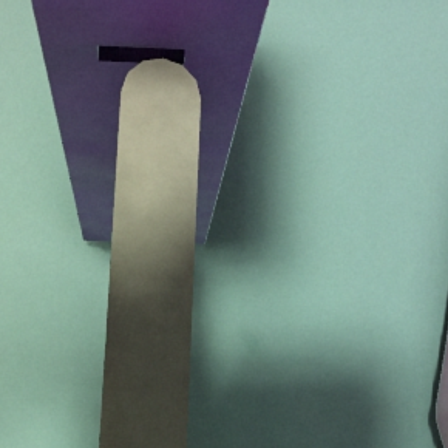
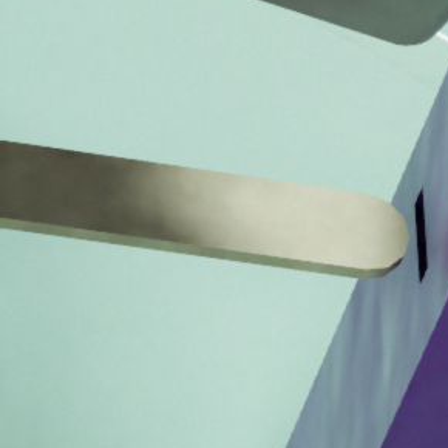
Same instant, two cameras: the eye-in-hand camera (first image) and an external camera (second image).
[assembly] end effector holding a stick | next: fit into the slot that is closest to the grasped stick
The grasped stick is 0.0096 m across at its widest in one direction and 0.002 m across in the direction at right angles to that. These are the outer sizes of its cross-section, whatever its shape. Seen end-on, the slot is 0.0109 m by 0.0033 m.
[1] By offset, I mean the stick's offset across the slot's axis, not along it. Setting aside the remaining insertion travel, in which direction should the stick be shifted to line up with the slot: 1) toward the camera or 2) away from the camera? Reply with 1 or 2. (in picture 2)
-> 2
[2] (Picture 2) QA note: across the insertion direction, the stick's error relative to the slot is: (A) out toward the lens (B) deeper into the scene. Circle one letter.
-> A
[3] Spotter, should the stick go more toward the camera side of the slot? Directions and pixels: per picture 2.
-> No
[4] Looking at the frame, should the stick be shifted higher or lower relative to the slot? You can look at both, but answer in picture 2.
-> Higher
